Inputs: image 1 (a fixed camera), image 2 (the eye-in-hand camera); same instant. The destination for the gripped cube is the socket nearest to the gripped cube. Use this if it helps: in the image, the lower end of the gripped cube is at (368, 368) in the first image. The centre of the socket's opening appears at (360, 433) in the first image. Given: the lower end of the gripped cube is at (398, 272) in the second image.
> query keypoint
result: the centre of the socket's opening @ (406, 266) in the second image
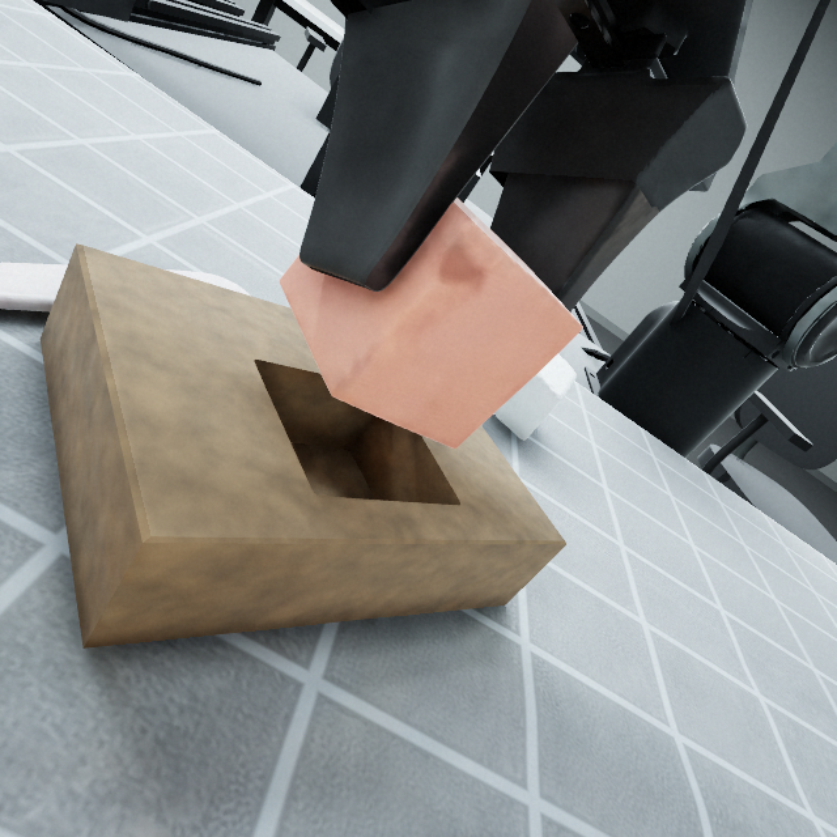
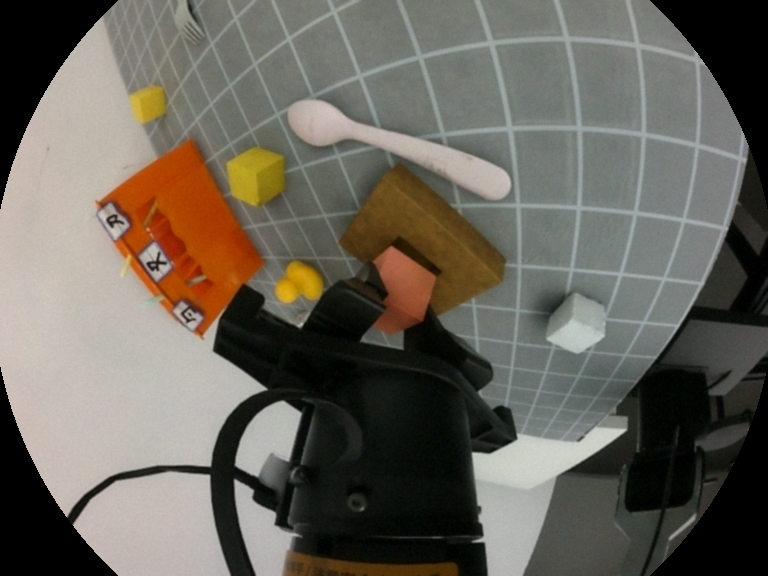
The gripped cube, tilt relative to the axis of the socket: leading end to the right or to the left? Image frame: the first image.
left
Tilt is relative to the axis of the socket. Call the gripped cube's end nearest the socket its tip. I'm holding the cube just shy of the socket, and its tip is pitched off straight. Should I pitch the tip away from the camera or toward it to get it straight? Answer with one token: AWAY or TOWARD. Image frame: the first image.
AWAY
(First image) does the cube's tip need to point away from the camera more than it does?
yes
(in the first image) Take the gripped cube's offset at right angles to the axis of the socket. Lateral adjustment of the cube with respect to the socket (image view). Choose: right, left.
Right
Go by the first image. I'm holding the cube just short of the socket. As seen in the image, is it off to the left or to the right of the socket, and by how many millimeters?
To the left, 6 mm
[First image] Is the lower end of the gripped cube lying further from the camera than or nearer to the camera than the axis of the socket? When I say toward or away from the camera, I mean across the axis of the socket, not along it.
further
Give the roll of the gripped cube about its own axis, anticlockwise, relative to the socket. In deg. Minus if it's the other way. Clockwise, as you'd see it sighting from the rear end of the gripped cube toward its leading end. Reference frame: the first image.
-3
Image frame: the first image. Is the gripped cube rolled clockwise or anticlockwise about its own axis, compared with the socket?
clockwise
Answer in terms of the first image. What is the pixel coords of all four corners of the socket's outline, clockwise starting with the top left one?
(252, 357), (392, 389), (465, 505), (314, 495)
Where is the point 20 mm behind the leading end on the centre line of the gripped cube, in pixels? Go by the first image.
(436, 295)
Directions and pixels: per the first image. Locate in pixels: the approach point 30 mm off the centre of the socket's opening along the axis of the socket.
(441, 319)
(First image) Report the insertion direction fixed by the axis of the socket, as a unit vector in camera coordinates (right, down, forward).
[-0.55, 0.72, 0.42]
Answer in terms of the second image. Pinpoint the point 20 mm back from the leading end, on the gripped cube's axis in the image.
(390, 296)
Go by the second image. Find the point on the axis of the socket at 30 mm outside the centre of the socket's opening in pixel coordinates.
(389, 297)
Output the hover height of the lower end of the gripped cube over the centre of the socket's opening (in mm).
13
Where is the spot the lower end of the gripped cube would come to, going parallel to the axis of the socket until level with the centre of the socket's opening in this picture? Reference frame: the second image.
(406, 260)
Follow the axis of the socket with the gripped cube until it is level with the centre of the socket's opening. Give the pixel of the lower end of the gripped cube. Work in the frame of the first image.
(337, 414)
